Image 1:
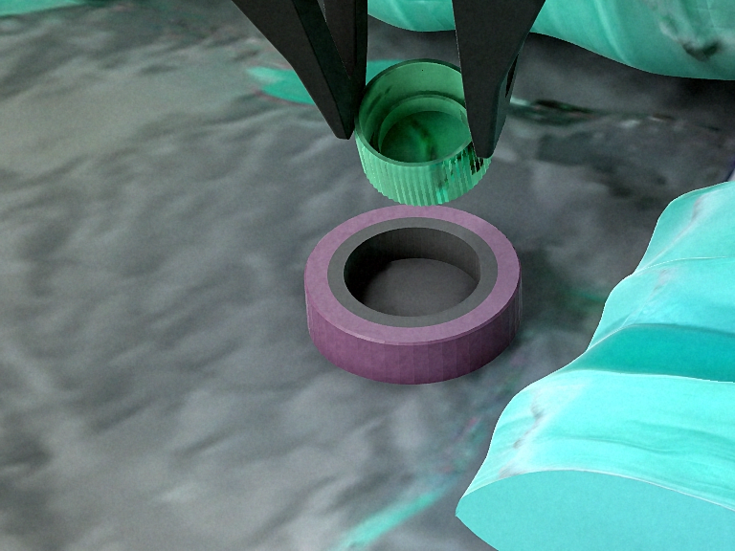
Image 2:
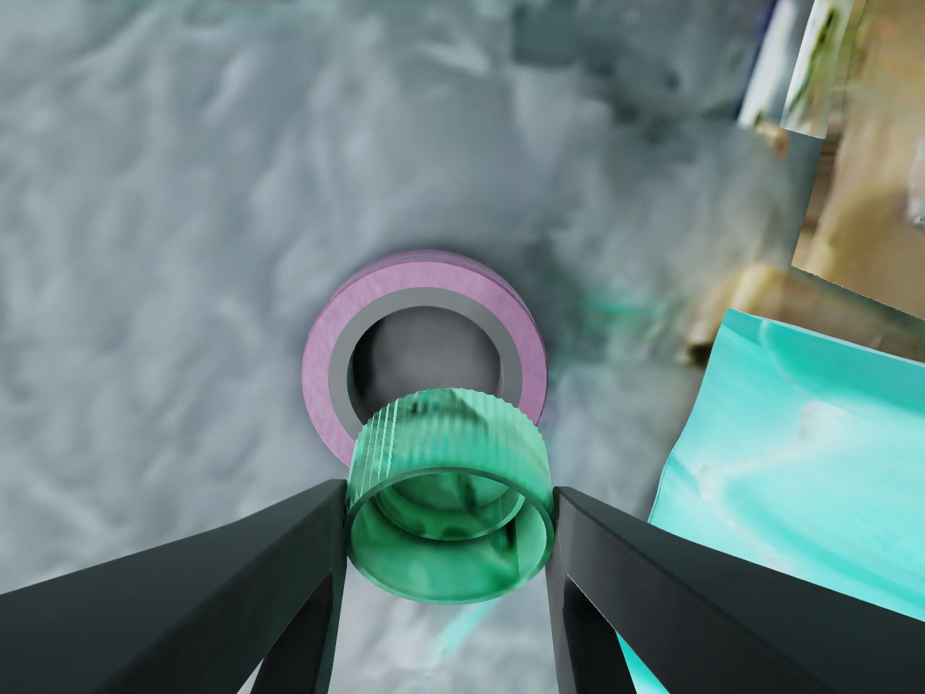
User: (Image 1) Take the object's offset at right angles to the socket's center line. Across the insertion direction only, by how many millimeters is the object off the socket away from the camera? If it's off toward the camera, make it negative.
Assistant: -1 mm
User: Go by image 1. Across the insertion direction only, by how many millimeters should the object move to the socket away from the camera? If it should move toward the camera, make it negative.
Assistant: +1 mm
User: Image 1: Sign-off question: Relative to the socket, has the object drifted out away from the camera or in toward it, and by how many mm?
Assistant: In toward the camera, 1 mm
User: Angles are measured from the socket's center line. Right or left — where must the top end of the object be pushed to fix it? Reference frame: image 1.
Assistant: It must be pushed to the right.
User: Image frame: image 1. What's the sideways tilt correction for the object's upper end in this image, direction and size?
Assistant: Right, 6°
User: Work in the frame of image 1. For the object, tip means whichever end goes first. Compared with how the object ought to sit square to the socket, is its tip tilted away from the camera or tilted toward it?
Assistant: Away from the camera
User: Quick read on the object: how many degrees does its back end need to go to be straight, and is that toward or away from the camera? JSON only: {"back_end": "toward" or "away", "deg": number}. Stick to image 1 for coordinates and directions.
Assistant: {"back_end": "away", "deg": 18}
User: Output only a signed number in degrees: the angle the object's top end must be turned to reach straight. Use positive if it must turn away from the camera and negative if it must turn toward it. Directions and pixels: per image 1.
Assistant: 18
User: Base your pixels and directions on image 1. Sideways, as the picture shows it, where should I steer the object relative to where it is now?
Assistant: Further left
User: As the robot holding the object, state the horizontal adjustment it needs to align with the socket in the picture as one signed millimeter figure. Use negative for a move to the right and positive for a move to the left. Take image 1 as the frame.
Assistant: +5 mm
